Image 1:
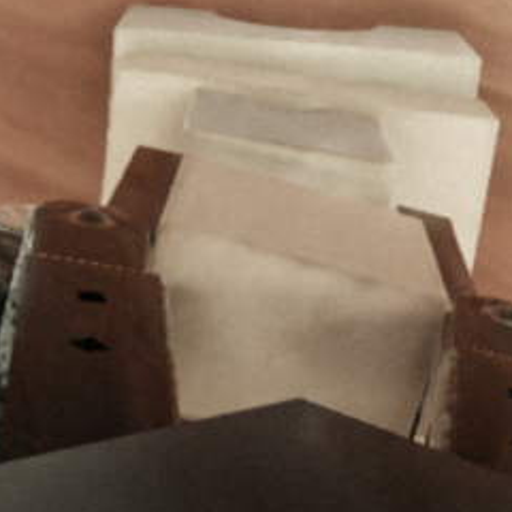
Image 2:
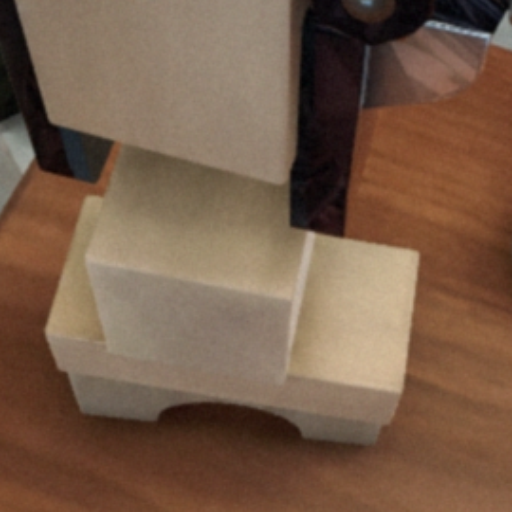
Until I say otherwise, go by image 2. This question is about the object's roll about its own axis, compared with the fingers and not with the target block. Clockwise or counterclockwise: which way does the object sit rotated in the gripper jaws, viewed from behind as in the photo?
Clockwise
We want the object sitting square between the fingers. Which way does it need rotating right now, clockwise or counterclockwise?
It needs rotating counterclockwise, by 3°.
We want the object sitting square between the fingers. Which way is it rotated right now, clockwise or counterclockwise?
Right now it's rotated clockwise, by 3°.
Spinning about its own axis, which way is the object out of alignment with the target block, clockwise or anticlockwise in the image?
It's out clockwise.
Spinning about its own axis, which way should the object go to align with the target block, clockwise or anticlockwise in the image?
It should go anticlockwise.
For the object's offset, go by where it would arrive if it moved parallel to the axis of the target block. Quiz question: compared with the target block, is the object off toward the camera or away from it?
Away from it
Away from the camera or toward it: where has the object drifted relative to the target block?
Away from it
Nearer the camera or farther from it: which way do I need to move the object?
Nearer the camera.
